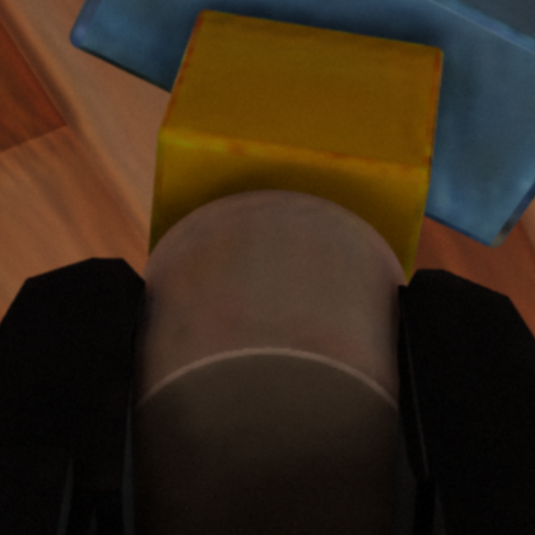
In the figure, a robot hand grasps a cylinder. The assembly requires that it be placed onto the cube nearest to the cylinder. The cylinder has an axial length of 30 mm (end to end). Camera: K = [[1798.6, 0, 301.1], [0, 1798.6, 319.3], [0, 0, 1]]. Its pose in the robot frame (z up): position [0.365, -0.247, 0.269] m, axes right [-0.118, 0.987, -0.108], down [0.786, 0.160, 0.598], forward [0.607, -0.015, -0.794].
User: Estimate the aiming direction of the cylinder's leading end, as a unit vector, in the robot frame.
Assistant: [0.08, -0.11, -0.99]

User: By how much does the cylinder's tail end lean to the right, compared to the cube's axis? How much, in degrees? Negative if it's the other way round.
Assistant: 5.9

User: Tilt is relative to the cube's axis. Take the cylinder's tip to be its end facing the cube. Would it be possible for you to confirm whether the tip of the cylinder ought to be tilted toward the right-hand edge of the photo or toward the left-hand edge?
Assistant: It ought to be tilted toward the right-hand edge.

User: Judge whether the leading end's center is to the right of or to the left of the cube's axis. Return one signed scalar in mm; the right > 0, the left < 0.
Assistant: 0.3

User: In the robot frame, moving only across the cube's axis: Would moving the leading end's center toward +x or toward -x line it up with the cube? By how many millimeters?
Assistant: -x, 0.1 mm

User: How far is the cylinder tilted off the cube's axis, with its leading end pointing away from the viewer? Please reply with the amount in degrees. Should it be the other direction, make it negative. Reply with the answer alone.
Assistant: 4.9

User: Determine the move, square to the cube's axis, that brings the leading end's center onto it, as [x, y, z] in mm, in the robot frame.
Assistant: [-0.1, -0.3, 0.0]

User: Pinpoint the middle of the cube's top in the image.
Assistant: [279, 260]

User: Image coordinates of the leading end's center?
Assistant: [273, 305]

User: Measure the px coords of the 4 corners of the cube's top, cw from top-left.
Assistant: [155, 130], [432, 174], [392, 380], [138, 339]

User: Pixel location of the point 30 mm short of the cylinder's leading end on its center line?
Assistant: [271, 479]

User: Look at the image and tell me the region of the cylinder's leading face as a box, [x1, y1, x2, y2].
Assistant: [137, 186, 409, 415]

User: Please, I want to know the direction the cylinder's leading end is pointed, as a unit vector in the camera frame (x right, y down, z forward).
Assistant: [-0.01, -0.55, 0.84]

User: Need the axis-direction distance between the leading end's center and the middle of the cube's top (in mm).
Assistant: 8.1 mm

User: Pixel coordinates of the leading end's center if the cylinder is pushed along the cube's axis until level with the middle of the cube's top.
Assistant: [282, 262]

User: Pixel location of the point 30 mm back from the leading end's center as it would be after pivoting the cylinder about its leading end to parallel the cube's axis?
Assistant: [234, 495]
